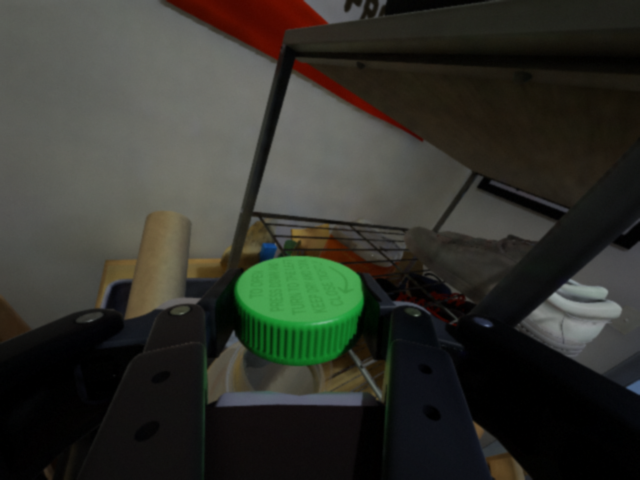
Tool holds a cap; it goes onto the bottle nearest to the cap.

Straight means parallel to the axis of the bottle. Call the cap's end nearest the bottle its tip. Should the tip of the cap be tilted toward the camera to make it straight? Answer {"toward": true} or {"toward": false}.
{"toward": false}
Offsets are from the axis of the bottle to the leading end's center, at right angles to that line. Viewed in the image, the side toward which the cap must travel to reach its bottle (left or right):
Right
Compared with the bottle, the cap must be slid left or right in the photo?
Right
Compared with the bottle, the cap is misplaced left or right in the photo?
Left
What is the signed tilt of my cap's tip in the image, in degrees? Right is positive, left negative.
20°
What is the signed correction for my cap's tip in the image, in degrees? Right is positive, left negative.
-20°
